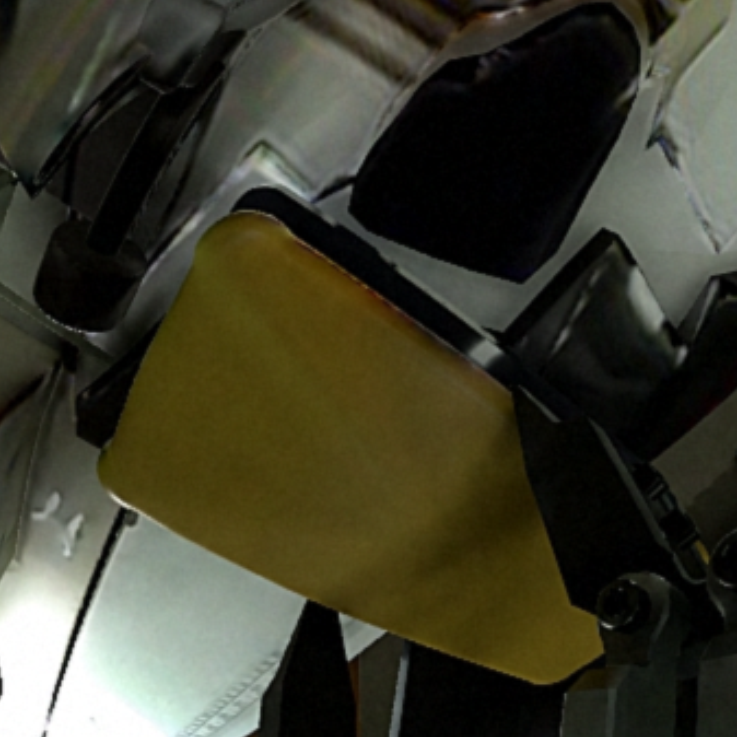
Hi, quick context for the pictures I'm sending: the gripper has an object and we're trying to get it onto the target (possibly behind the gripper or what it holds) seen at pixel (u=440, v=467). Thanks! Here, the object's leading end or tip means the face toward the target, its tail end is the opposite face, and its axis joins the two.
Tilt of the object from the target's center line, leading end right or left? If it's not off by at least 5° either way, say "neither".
neither
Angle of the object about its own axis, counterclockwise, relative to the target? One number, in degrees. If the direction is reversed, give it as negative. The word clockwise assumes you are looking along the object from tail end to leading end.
0
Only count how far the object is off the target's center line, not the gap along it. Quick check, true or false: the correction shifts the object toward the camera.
True
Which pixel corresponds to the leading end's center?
(446, 522)
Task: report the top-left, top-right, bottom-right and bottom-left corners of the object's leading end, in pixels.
(236, 189), (709, 549), (543, 668), (98, 462)
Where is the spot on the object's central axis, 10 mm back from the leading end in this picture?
(450, 550)
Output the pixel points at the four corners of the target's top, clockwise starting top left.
(253, 170), (686, 505), (538, 622), (122, 412)
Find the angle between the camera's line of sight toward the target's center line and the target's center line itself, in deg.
38°
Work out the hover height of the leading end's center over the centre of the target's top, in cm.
1.45 cm
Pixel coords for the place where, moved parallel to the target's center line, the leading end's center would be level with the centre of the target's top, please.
(440, 487)
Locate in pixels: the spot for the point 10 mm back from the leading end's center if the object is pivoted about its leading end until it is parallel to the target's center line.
(451, 550)
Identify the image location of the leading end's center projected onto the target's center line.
(446, 502)
